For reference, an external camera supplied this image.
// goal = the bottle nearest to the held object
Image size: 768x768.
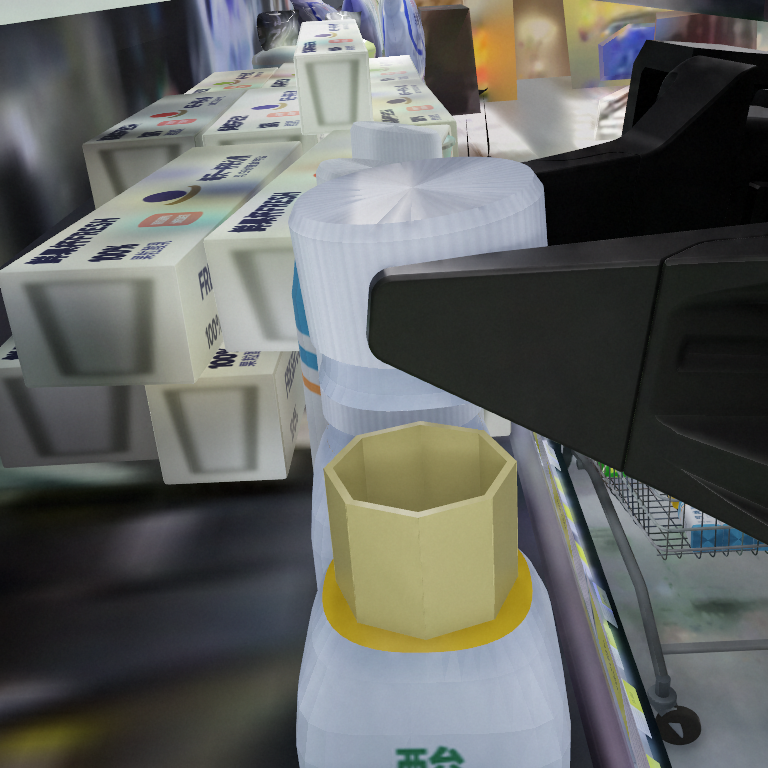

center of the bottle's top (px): (419, 464)
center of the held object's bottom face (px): (433, 354)
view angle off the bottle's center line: 60 degrees
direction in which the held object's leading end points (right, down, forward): [0.14, 0.89, 0.43]
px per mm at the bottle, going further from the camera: 3.0
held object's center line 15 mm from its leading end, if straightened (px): (429, 261)
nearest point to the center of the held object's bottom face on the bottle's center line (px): (412, 358)

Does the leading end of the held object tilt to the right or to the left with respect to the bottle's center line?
right

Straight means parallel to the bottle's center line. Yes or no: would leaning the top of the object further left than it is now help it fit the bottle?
no

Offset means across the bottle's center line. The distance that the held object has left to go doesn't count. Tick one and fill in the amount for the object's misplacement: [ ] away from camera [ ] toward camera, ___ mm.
Away from camera, 1.2 mm

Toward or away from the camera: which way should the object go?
Toward the camera

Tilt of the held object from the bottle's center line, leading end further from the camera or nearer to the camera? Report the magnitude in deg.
1 degree further

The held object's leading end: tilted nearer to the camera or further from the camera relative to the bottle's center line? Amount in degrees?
1 degree further
